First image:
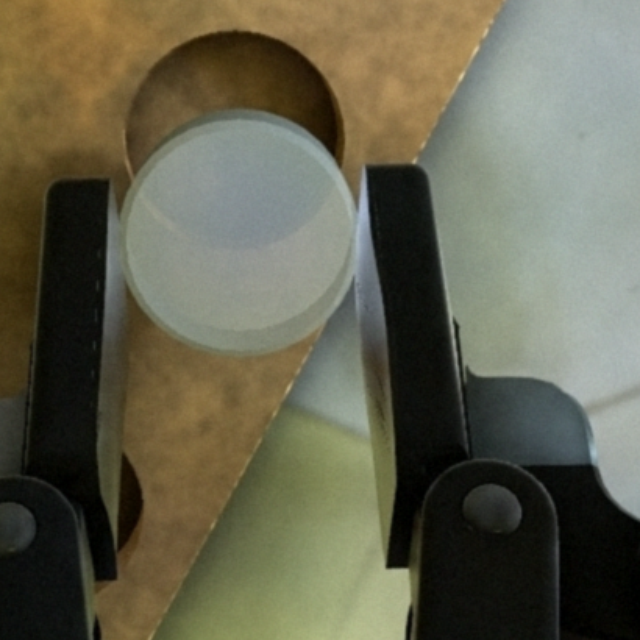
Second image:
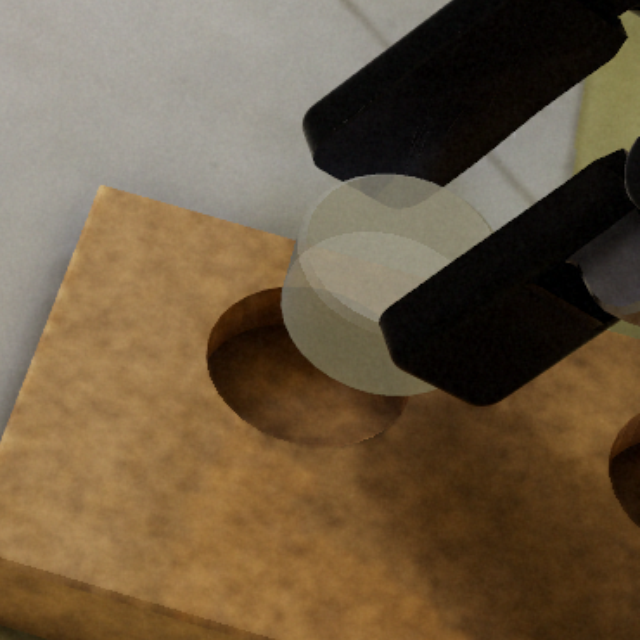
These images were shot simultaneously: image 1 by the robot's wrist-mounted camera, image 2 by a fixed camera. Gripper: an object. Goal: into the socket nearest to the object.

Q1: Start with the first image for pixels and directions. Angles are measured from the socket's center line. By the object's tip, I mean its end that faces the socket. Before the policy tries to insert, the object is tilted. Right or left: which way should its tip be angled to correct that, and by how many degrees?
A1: Left, 4 degrees

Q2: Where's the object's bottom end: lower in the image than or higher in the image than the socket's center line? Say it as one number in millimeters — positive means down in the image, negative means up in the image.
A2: 8.3

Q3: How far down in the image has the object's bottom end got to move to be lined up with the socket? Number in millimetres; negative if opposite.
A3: -8.3
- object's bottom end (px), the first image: (240, 221)
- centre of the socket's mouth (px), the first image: (235, 142)
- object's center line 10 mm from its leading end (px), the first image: (239, 236)
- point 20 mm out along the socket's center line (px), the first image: (245, 165)
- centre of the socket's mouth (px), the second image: (309, 364)
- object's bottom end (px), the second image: (382, 312)
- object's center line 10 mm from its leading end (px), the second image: (398, 265)
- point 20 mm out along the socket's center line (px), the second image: (337, 264)
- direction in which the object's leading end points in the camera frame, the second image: [-0.12, 0.59, 0.80]
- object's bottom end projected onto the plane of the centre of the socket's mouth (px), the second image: (368, 359)
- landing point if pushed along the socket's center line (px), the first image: (235, 207)

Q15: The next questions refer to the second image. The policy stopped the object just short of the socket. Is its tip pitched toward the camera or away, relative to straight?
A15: Its tip is pitched away from the camera.

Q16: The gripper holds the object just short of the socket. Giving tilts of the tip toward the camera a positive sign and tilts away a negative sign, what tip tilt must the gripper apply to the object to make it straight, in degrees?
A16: +3°
